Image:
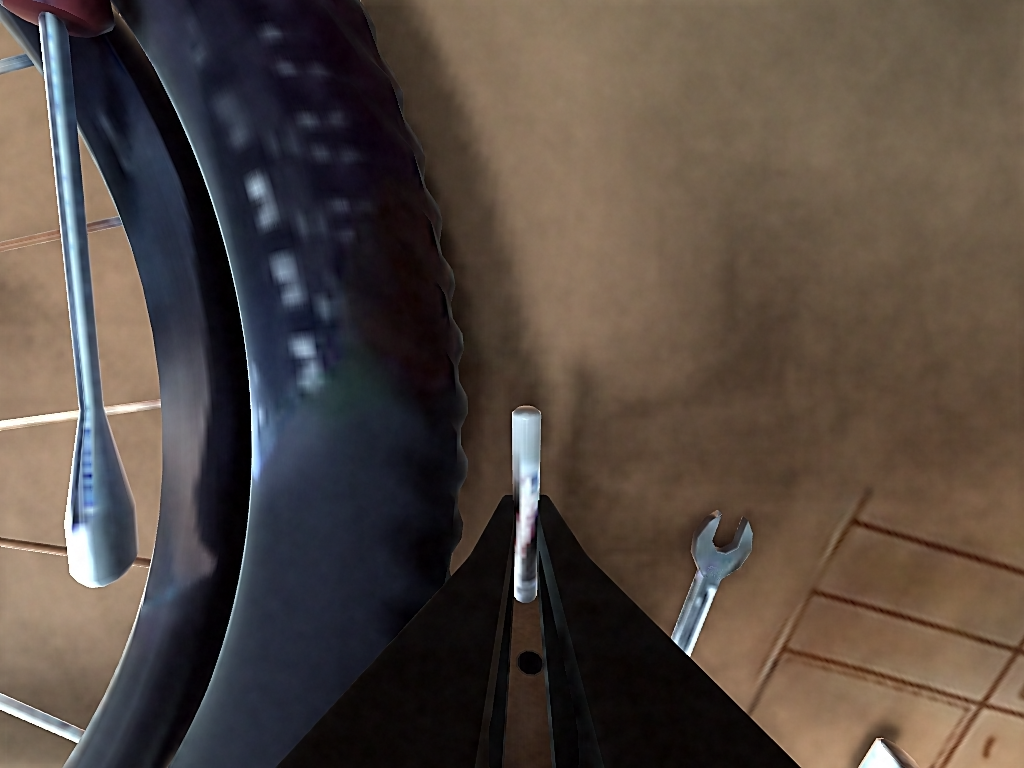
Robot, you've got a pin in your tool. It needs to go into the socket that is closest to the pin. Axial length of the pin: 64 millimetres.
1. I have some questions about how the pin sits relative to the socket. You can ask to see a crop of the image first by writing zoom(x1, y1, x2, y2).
zoom(400, 490, 650, 740)
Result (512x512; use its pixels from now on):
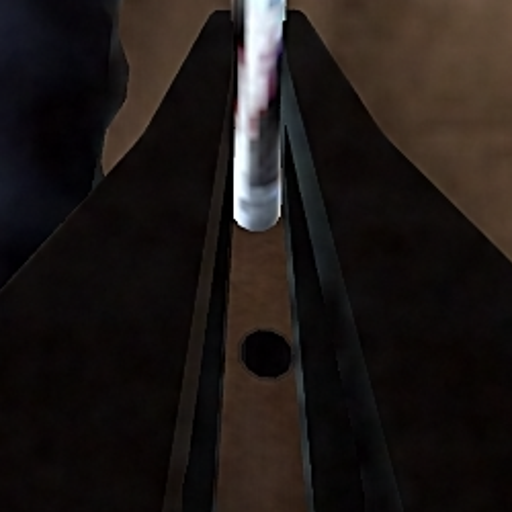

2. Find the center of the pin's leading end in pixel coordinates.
[256, 213]

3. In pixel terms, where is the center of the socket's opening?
[266, 353]

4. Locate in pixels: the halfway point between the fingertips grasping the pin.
[256, 43]

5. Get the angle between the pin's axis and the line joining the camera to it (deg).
38.8

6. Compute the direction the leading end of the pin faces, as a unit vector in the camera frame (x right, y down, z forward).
[0.01, 0.93, 0.36]

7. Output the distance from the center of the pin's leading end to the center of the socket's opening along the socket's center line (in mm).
22.7

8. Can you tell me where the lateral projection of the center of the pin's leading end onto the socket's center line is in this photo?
[277, 224]

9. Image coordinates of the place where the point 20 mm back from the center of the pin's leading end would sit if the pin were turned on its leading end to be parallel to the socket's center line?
[266, 94]

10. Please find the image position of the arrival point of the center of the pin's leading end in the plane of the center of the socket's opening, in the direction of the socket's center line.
[246, 340]

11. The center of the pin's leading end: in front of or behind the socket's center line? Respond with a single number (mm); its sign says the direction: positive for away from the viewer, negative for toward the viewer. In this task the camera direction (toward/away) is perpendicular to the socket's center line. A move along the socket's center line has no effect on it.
1.6

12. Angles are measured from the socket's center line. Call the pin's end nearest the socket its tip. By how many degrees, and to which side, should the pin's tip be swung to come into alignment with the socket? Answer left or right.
2.8 degrees, left

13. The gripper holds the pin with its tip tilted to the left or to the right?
The tip is tilted to the right.

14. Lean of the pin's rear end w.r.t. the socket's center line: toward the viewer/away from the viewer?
toward

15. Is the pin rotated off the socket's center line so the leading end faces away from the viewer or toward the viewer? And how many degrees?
12.0° away
